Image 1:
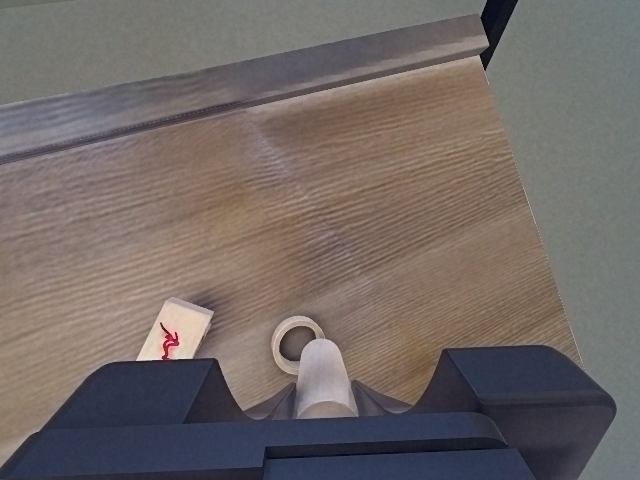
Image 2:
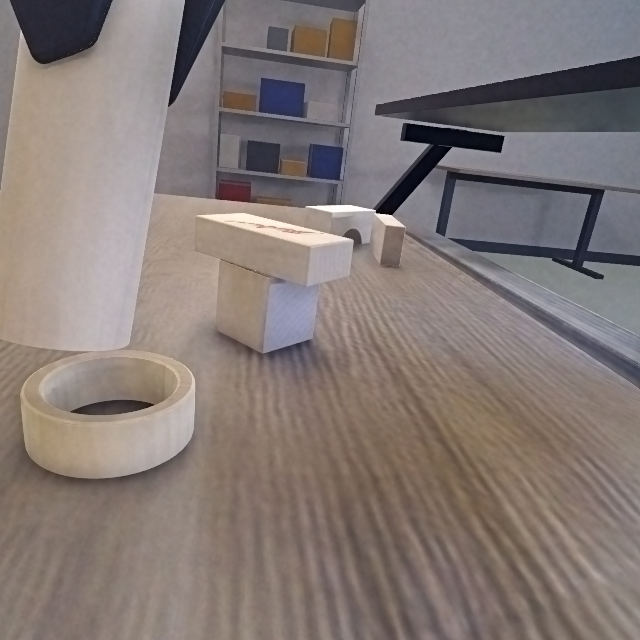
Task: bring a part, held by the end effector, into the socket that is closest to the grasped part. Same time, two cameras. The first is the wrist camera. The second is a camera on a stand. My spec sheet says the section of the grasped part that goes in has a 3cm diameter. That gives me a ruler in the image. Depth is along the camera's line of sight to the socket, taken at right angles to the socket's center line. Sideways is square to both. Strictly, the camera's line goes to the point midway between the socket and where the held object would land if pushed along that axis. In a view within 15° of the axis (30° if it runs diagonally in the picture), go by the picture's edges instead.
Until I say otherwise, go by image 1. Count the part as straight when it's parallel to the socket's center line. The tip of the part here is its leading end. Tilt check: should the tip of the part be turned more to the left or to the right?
left
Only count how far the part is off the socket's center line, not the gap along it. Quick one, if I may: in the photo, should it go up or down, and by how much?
Up, 4.6 mm
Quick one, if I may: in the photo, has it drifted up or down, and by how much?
Down, 4.6 mm
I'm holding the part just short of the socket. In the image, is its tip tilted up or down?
Down
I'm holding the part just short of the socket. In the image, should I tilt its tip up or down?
Up
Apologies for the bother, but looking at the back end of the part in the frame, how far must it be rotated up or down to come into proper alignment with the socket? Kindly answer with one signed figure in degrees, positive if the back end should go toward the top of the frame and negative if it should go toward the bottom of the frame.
-2°
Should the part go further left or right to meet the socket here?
left
